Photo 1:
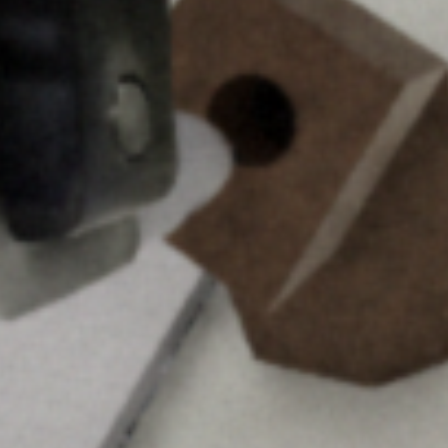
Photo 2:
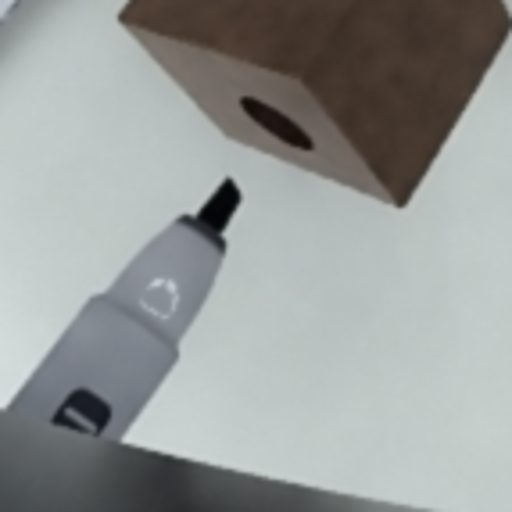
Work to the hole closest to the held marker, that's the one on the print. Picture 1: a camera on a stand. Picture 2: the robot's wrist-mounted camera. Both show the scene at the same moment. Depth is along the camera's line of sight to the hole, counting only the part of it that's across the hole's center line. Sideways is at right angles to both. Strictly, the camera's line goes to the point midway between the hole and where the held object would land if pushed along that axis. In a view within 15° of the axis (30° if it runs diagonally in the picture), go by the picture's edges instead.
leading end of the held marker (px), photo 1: (229, 152)
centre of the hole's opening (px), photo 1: (250, 121)
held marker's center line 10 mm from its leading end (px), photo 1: (198, 158)
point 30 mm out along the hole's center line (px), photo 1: (161, 153)
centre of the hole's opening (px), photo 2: (276, 124)
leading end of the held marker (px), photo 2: (236, 185)
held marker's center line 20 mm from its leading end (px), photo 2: (162, 289)
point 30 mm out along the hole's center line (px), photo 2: (165, 282)
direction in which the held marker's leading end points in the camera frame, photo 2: [0.58, -0.74, 0.34]
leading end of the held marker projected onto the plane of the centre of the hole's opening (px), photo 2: (275, 129)
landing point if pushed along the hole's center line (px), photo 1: (257, 141)
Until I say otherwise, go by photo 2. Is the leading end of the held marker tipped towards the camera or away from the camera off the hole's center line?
away
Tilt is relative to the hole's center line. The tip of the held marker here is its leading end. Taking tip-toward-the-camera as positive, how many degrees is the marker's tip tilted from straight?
-5 degrees
